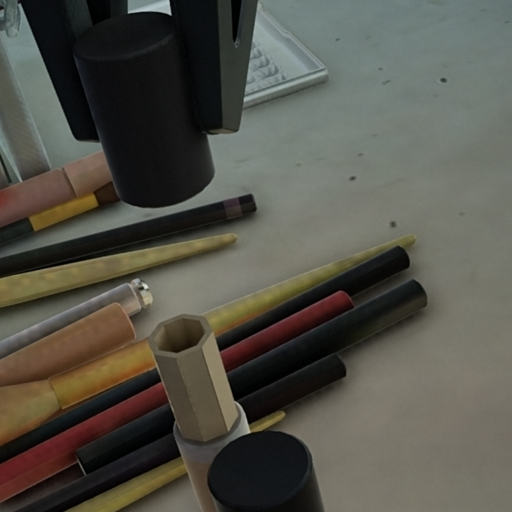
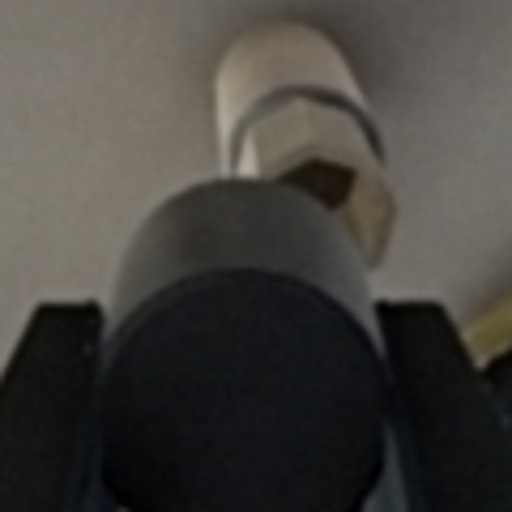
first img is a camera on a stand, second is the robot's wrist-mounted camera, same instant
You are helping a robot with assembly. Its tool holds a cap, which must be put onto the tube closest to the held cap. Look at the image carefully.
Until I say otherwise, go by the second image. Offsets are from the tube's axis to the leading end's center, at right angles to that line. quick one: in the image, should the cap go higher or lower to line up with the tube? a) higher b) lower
b

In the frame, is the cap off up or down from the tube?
up

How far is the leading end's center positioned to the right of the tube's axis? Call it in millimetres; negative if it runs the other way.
-8.0

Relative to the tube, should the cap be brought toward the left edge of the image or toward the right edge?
It should be brought toward the right edge.

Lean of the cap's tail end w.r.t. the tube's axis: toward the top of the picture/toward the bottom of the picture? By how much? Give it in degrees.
0°
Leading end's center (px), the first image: (166, 182)
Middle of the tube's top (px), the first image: (180, 335)
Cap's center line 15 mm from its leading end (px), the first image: (146, 108)
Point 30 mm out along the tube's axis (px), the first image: (141, 217)
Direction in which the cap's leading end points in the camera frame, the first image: [0.17, 0.76, 0.62]
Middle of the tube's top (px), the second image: (319, 218)
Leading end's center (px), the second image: (241, 299)
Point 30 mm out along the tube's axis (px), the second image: (341, 300)
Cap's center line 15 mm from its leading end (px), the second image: (241, 357)
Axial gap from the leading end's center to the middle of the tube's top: 38.7 mm
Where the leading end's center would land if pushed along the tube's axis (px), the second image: (231, 193)
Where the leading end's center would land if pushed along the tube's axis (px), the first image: (214, 340)
